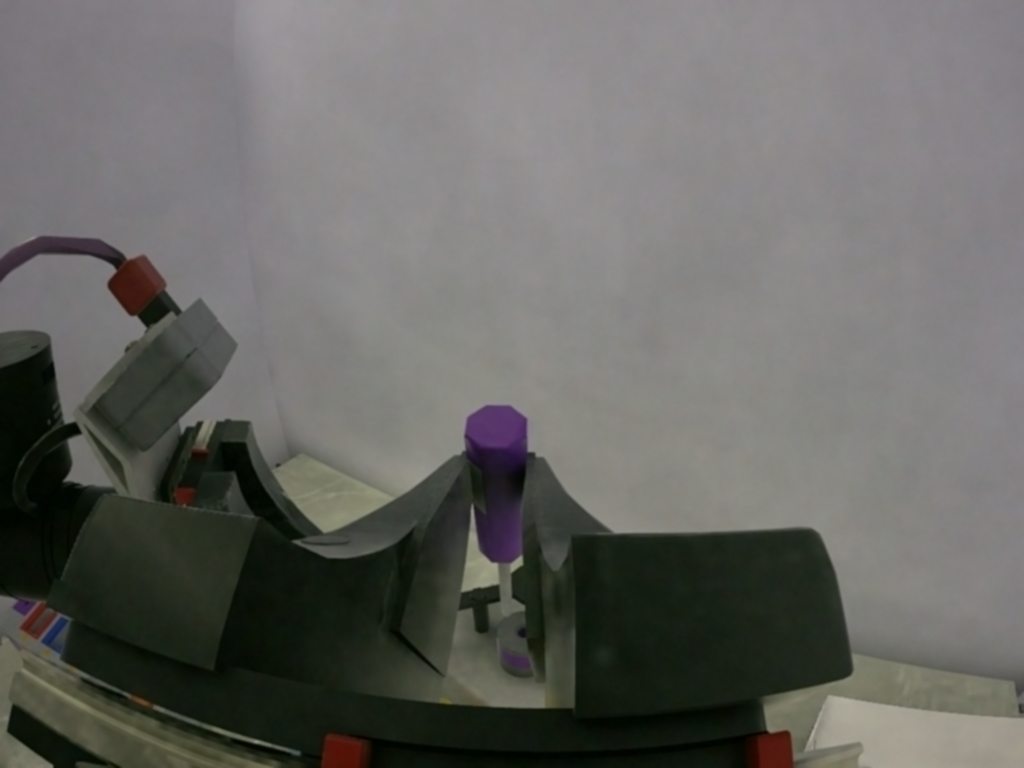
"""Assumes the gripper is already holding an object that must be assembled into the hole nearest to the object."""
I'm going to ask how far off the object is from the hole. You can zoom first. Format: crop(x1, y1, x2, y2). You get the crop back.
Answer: crop(470, 550, 570, 650)
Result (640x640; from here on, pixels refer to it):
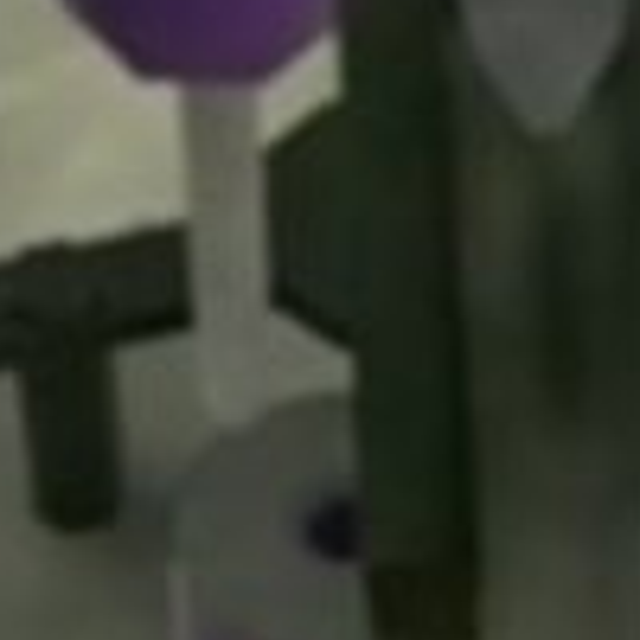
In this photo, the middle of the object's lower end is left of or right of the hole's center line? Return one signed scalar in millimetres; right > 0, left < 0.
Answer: -8.2
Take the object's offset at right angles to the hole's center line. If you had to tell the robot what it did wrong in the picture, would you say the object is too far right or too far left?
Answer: I'd say it's too far left.
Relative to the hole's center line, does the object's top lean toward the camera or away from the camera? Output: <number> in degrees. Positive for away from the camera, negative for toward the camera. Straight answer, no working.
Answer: -18
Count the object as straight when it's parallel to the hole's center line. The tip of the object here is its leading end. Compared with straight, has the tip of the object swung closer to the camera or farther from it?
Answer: farther
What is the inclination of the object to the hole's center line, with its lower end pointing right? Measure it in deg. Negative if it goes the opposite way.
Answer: 0
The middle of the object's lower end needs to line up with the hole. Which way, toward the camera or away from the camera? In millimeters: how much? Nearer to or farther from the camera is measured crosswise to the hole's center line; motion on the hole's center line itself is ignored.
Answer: Away, 0.8 mm
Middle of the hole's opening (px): (347, 518)
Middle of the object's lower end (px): (237, 411)
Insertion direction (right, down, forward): [0.02, 0.91, 0.41]
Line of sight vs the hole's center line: 38 deg
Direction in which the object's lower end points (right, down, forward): [0.01, 0.75, 0.67]
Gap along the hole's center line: 15.2 mm
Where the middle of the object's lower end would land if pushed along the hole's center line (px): (243, 530)
